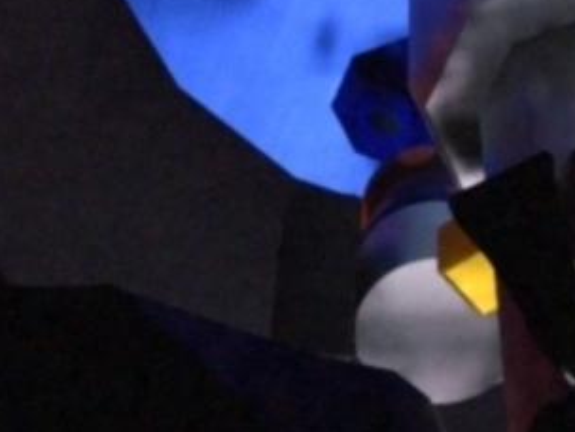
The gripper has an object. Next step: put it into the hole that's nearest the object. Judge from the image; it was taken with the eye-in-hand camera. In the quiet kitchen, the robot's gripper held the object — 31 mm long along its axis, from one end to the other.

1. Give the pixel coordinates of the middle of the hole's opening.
(410, 106)
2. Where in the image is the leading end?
(431, 204)
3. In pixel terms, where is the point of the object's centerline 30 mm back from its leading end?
(439, 328)
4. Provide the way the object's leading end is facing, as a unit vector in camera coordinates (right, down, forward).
[-0.04, -0.43, 0.90]
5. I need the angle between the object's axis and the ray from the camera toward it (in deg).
25.6°
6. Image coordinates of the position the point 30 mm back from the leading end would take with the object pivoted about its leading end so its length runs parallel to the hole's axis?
(434, 369)
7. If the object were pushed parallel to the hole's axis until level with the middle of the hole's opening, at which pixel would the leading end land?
(430, 180)
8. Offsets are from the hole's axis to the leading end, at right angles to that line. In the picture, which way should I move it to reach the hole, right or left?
left
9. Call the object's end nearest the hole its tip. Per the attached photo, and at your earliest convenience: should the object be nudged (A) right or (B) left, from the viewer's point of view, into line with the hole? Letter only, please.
B
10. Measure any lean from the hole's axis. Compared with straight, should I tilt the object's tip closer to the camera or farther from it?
Closer to the camera.
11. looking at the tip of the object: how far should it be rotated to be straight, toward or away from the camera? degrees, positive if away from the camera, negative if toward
-10.4°
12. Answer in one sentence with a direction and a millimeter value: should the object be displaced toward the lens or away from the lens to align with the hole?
It should be displaced 11.5 mm toward the lens.
